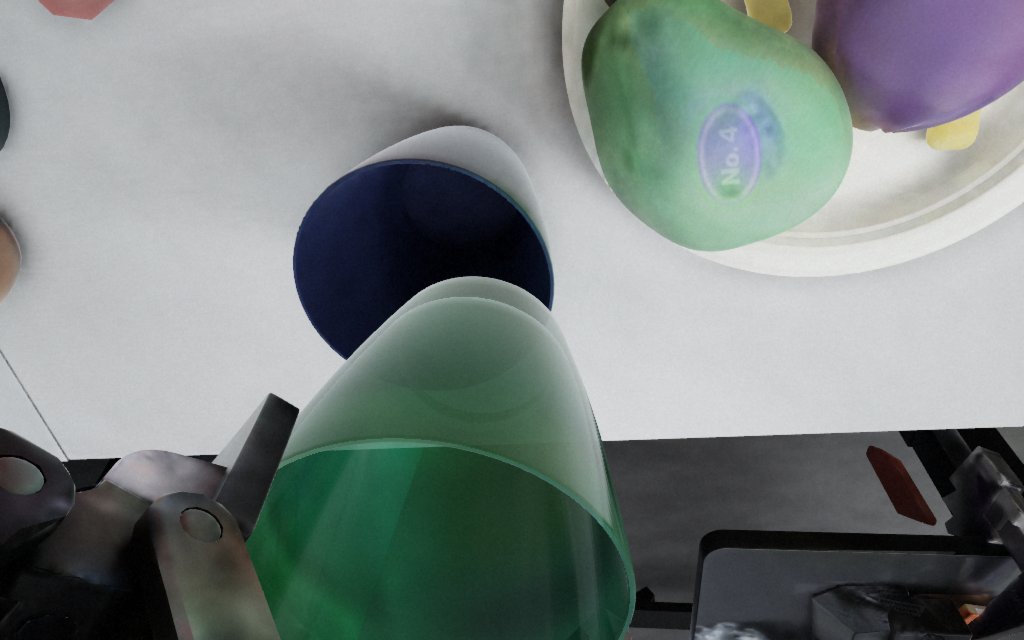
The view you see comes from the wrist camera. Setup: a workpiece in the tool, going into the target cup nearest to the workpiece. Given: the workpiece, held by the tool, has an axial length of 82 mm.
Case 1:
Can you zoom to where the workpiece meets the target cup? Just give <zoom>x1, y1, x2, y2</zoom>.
<zoom>260, 30, 870, 640</zoom>
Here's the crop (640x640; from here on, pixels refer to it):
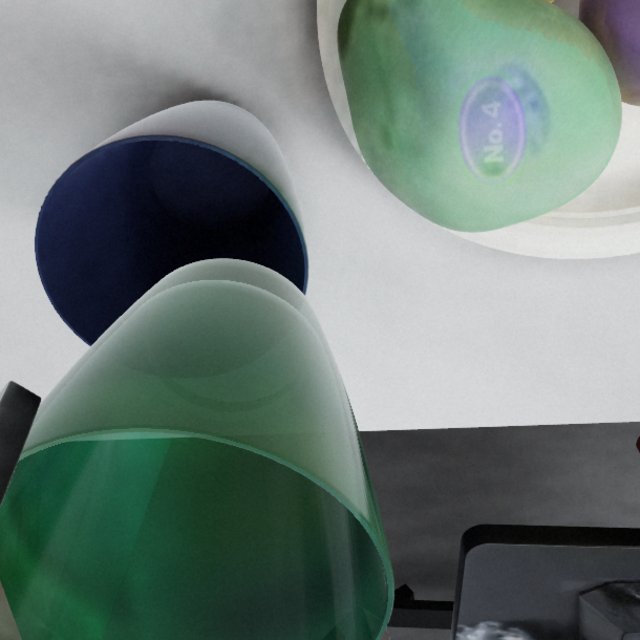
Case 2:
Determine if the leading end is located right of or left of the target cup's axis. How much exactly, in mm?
Right, 21.2 mm
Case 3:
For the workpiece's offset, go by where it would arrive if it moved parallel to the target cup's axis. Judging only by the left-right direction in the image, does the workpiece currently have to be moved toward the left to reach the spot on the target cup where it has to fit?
Yes
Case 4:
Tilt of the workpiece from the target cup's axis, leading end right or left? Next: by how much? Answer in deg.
Left, 1 degree
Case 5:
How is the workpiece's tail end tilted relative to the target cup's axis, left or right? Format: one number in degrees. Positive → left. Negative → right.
-1
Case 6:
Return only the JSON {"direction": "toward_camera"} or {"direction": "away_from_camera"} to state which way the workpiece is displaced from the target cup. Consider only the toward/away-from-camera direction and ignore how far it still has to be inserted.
{"direction": "away_from_camera"}
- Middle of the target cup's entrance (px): [171, 268]
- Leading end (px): [228, 338]
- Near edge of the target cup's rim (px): [206, 147]
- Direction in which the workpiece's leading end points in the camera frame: [0.07, -0.53, 0.85]
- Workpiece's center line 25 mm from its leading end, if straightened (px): [215, 395]
